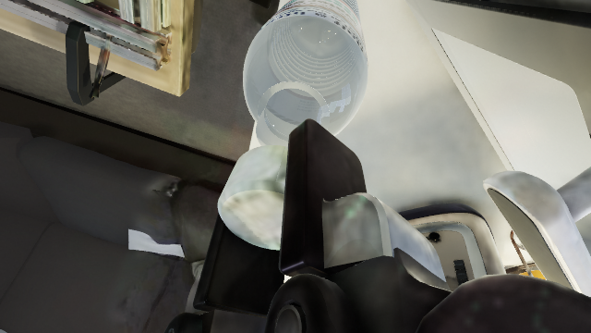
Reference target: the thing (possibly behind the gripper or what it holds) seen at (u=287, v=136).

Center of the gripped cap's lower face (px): (280, 183)
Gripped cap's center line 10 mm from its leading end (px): (272, 210)
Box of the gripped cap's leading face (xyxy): [234, 144, 327, 212]
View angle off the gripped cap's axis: 47°
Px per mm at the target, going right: 2.7
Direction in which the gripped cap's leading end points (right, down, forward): [0.14, -0.66, 0.74]
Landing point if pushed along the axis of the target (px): (294, 132)

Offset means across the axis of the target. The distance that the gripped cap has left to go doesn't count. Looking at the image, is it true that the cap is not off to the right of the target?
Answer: No

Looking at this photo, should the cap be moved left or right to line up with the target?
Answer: It should be moved left.

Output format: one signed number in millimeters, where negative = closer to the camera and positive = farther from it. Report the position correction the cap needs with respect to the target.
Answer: 3

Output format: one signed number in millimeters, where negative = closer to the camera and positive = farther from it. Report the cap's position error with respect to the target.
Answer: -3

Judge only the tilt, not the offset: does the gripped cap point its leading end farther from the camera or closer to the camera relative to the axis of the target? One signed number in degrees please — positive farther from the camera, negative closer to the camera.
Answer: 1
